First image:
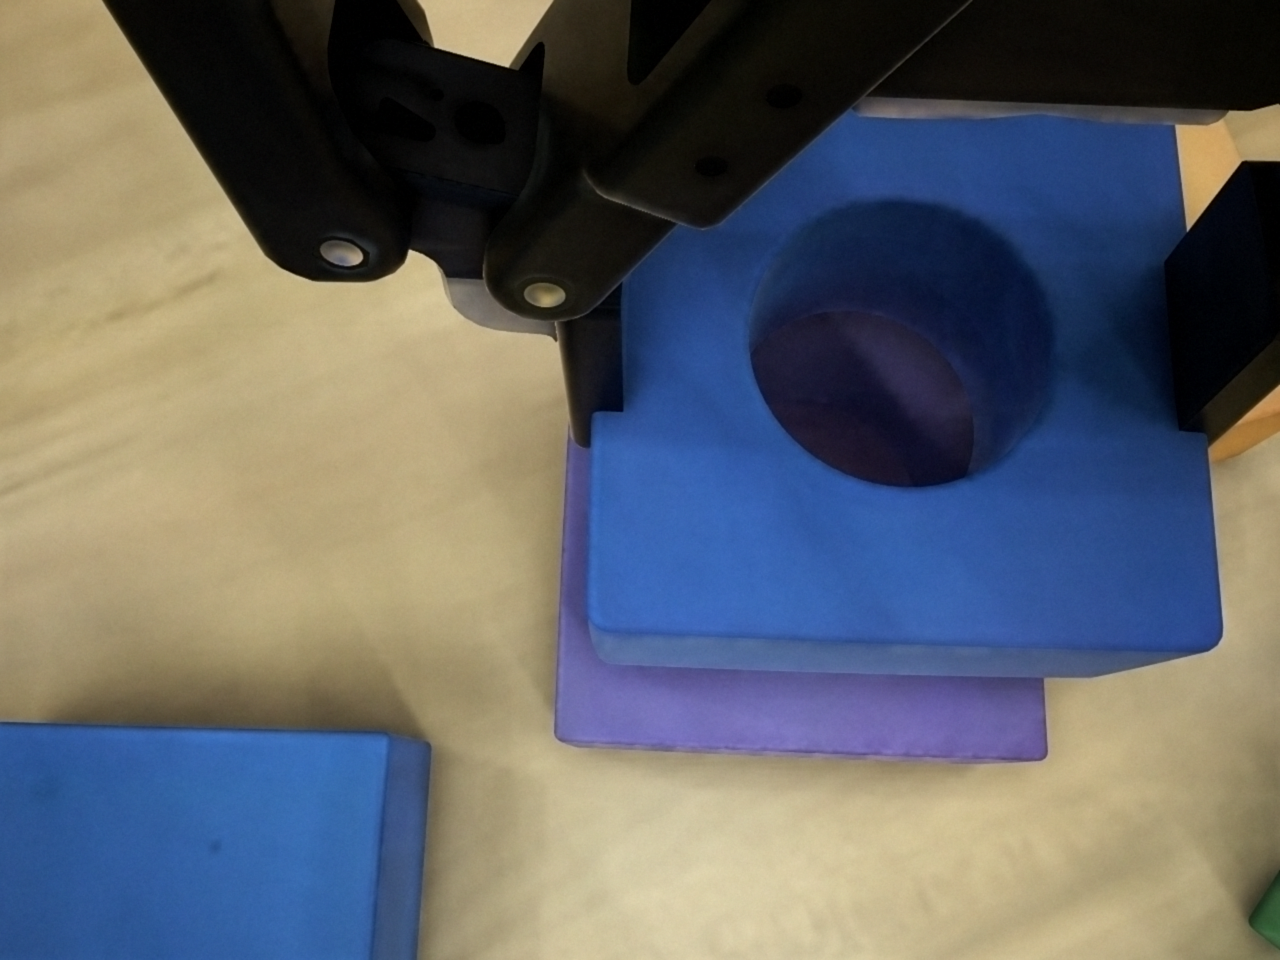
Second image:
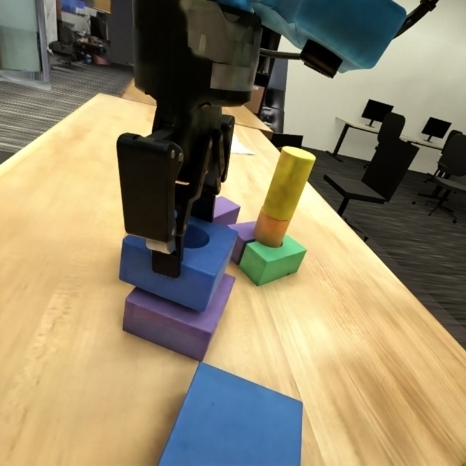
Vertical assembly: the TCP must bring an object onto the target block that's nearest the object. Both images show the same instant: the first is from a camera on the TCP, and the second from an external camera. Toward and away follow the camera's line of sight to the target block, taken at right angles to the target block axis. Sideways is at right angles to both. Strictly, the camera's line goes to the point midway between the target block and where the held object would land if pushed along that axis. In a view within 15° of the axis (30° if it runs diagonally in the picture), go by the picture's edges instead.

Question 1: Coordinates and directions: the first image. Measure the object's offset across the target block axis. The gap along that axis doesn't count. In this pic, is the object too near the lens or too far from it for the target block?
Too far
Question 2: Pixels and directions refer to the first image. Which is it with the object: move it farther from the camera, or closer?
Move it closer to the camera, 13 mm.
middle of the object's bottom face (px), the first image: (846, 427)
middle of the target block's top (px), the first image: (800, 513)
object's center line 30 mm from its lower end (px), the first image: (885, 359)
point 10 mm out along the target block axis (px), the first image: (808, 498)
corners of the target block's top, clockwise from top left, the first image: (573, 289), (1026, 302), (1053, 763), (549, 746)
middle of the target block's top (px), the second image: (186, 286)
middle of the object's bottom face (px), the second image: (179, 270)
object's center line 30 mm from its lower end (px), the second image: (184, 242)
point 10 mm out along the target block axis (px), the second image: (188, 277)
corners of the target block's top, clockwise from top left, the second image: (166, 250), (236, 276), (213, 333), (124, 298)
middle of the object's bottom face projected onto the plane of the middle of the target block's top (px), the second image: (177, 277)
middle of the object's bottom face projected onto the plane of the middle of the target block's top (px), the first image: (836, 445)
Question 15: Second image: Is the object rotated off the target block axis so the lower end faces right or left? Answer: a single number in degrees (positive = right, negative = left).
0
